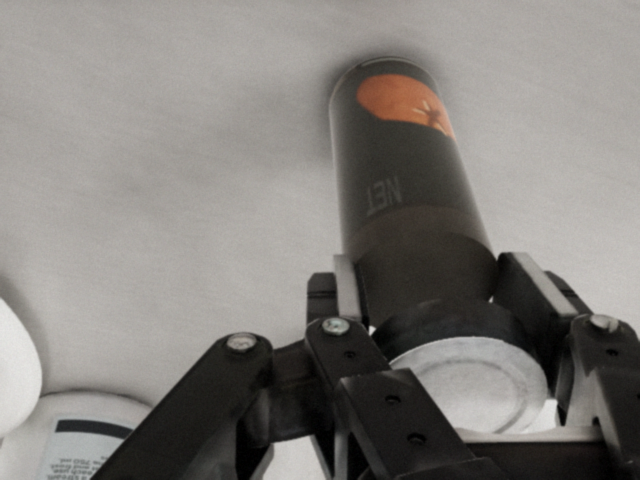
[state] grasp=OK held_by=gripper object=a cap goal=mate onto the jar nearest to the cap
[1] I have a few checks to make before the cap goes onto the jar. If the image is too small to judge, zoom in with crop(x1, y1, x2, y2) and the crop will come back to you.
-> crop(270, 150, 580, 460)
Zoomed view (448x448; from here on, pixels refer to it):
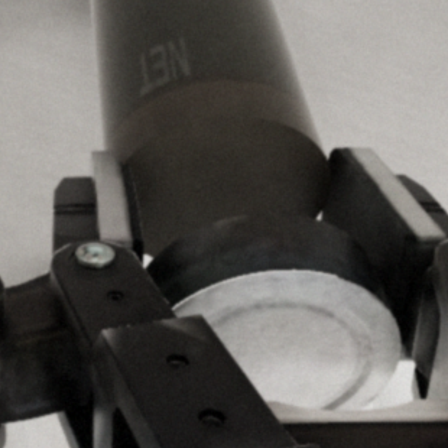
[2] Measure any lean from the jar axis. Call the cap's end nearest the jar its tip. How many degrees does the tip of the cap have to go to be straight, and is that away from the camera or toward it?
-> 7°, toward the camera
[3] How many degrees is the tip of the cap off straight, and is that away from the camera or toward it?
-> 7°, away from the camera
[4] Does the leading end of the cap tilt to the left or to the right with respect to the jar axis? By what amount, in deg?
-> 2° left
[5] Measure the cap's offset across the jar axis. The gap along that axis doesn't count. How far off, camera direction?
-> 1.9 mm too far from the camera.
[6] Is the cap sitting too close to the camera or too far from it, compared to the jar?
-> Too far
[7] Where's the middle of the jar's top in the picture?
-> [218, 197]
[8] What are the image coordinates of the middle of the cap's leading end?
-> [251, 304]
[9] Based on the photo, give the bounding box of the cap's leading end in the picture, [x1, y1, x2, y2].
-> [128, 213, 375, 381]
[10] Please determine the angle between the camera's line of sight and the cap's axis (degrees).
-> 50
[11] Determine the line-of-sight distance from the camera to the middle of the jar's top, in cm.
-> 16.4 cm
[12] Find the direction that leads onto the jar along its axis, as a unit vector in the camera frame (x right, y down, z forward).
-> [-0.04, -0.70, 0.72]
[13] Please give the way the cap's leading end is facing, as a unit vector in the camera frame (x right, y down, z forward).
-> [-0.04, -0.60, 0.80]
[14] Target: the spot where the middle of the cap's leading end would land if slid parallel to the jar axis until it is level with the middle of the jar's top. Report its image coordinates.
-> [229, 202]
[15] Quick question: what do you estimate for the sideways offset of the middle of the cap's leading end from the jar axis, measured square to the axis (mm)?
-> 2.6
